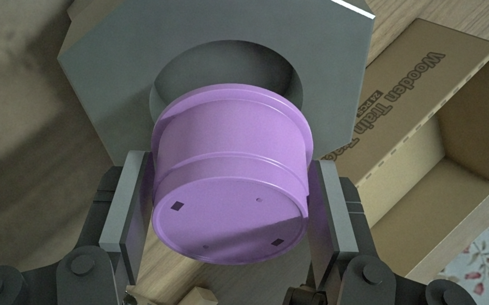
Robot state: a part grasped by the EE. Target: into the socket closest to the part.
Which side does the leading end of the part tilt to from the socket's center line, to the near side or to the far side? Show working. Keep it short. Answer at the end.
If it were straight, the part would be seen about 47° from end-on
It's seen about 45° from end-on
Its rear end leans 47 - 45 = 2° to the near side, so its leading end points to the far side
Answer: Far side
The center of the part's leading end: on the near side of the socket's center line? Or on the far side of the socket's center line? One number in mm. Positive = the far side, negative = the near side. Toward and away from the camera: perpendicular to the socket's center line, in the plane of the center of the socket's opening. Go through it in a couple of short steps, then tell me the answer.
Leading end at (232, 148), socket at (227, 108)
Gap along the axis ≈ 18.7 mm
Pushed straight in, it lands at (228, 114)
Its miss has a component of 6.5 px to the far side
Scale that way ≈ 1.89 px/mm
Offset = 6.5 / 1.89 = 3.4 mm
Answer: 3.4
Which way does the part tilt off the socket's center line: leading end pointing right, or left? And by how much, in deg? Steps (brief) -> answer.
Leading end at (232, 148)
30 mm back along its center line: (230, 216)
If it were straight, that would be at (240, 218)
The difference has a component of 9.7 px left
At about 3.21 px/mm, that's 9.7 / 3.21 = 3.0 mm
Its rear end leans asin(3.0 / 30) = 6° that way, so its leading end points right
Answer: 6° right
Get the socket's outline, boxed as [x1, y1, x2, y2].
[149, 39, 303, 158]
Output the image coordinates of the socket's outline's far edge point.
(233, 157)
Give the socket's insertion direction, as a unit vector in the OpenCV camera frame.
[-0.11, -0.74, 0.67]
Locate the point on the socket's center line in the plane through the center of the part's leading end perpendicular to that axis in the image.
(231, 142)
